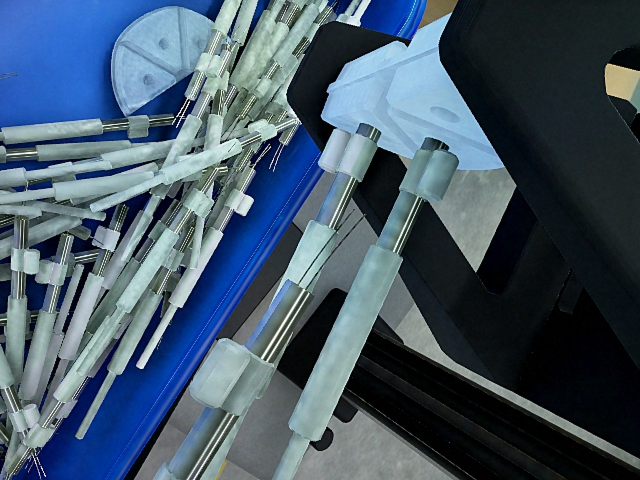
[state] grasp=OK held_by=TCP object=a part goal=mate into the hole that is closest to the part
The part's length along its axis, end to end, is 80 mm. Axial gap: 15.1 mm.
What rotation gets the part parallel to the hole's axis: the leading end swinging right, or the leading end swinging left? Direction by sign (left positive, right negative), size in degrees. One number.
7
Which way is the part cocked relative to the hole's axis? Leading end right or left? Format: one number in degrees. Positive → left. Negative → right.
-7
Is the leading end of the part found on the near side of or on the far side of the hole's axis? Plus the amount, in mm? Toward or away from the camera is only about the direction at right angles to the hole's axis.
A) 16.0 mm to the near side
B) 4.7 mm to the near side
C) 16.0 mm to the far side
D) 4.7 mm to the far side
B
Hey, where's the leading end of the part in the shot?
(359, 211)
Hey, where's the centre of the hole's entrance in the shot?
(445, 112)
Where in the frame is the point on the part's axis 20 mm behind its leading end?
(256, 374)
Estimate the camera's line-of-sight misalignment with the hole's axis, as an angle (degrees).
70
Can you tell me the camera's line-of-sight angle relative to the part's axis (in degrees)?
81
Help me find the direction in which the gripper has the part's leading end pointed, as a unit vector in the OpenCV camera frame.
[0.54, -0.84, 0.07]
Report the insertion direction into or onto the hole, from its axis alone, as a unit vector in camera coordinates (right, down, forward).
[0.42, -0.90, 0.06]
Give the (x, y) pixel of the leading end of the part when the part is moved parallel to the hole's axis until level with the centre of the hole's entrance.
(419, 83)
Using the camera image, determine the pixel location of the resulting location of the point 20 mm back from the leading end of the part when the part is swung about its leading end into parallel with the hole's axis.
(278, 385)
